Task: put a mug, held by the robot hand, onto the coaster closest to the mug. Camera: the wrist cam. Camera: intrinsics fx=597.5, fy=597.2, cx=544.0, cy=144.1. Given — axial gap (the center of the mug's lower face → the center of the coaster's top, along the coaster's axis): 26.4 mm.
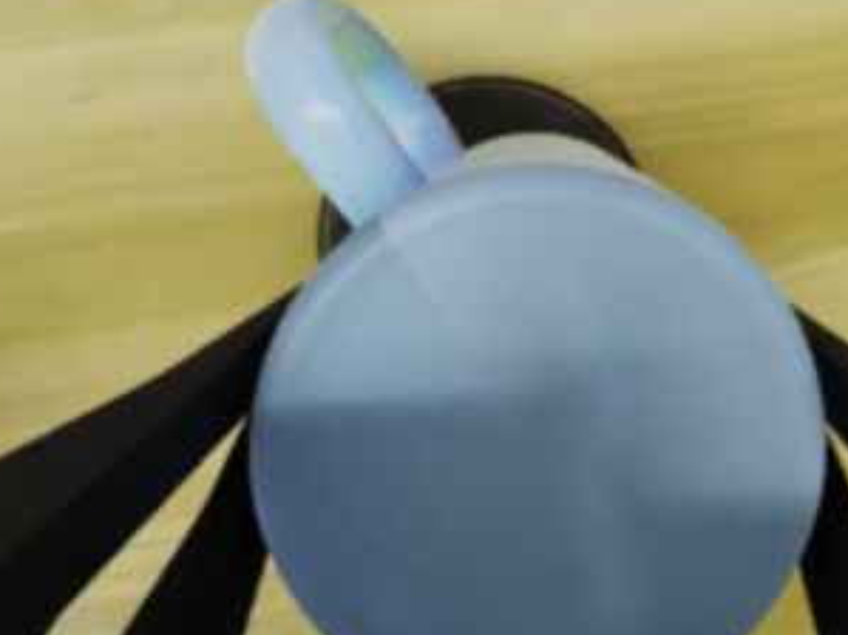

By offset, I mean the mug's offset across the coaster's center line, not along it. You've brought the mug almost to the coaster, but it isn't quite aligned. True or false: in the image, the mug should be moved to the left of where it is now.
True
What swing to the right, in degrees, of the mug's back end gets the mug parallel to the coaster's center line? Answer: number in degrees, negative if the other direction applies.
3
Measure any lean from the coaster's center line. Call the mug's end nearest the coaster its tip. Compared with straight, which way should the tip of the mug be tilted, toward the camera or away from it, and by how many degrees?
Toward the camera, 7°
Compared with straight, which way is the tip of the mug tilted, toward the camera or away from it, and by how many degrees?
Away from the camera, 7°
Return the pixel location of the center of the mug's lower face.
x=534, y=273
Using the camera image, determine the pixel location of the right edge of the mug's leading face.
x=674, y=259
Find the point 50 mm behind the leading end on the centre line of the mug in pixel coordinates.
x=537, y=341
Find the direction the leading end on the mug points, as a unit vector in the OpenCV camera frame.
[-0.03, -0.06, 1.00]
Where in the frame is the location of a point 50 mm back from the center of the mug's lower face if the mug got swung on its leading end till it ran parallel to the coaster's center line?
x=553, y=369
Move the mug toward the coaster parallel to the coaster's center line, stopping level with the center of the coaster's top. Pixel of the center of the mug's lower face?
x=528, y=242
